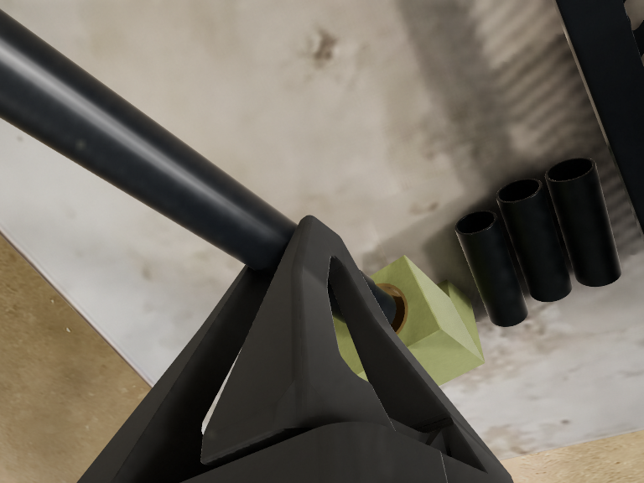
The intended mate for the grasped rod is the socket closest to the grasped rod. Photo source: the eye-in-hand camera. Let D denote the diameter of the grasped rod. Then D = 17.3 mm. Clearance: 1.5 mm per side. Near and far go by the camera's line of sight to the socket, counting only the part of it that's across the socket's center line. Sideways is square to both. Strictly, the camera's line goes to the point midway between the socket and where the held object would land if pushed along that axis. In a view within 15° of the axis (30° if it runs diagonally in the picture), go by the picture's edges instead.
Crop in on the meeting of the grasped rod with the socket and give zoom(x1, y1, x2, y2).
zoom(250, 220, 500, 470)
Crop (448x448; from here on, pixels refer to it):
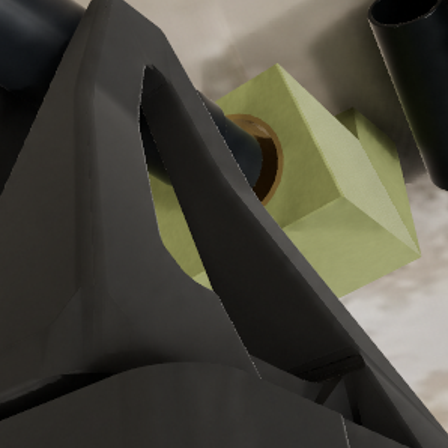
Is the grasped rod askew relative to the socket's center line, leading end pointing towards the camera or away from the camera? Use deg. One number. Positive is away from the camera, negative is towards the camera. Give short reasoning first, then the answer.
Leading end at [229, 169]
50 mm back along its center line: [38, 42]
If it were straight, that would be at [74, 67]
The difference has a component of 49.3 px away from the camera
At about 4.59 px/mm, that's 49.3 / 4.59 = 10.7 mm
Its back end leans asin(10.7 / 50) = 12° that way, so its leading end points towards the camera
So: -12
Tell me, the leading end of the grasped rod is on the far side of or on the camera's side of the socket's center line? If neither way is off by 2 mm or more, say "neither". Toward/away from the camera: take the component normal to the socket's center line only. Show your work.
Leading end at [229, 169], socket at [230, 167]
Gap along the axis ≈ 6.8 mm
Pushed straight in, it lands at [245, 179]
Its miss has a component of 18.7 px towards the camera
Scale that way ≈ 4.39 px/mm
Offset = 18.7 / 4.39 = 4.3 mm
So: Camera's side
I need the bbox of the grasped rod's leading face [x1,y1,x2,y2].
[197, 132, 262, 207]
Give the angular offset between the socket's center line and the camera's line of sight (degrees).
32
